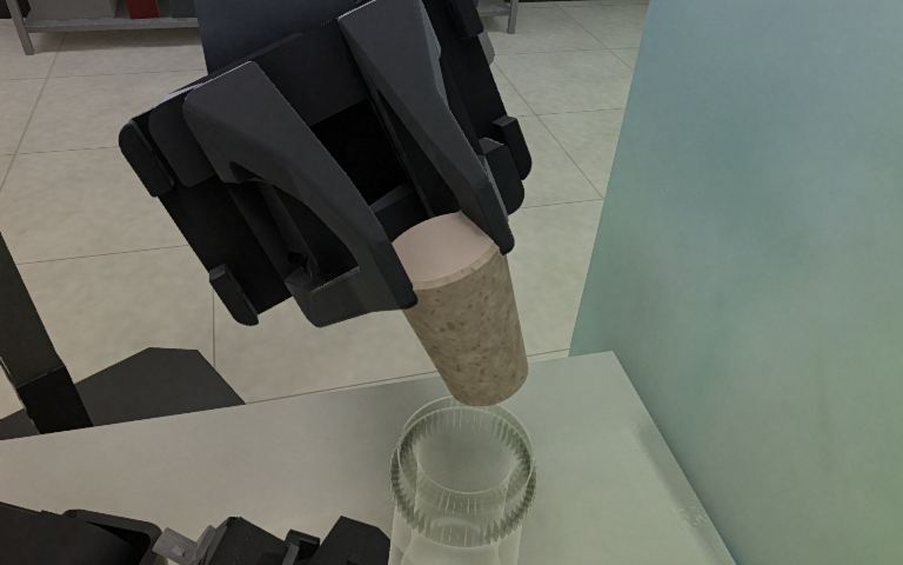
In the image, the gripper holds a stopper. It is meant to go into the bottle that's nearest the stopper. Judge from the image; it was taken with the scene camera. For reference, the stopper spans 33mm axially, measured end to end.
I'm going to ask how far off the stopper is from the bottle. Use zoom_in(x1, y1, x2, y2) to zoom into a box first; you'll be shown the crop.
zoom_in(270, 200, 630, 560)
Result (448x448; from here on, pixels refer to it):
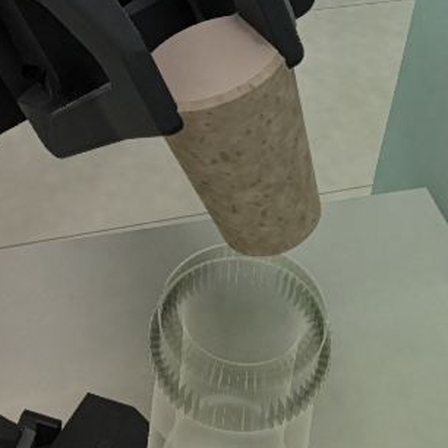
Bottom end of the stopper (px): (272,221)
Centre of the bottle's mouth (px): (244,303)
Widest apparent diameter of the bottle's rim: 134 px
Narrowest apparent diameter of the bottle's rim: 109 px
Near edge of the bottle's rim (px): (236,361)
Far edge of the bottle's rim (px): (251,251)
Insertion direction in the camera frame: [-0.06, 0.76, 0.64]
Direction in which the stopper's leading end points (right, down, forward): [0.30, 0.78, 0.55]
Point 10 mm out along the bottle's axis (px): (248,264)
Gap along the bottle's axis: 11.8 mm
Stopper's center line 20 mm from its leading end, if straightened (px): (285,131)
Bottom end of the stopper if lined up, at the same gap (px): (249,257)
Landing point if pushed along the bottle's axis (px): (266,267)
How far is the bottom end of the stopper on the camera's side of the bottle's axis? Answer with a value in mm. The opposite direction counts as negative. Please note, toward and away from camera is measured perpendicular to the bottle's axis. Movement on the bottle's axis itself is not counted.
-8.0
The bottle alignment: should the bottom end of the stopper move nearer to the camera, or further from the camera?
Nearer
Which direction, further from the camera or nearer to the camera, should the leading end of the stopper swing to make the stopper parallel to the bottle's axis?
Further
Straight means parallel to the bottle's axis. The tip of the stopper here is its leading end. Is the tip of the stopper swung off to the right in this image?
Yes.
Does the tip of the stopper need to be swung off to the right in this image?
No.
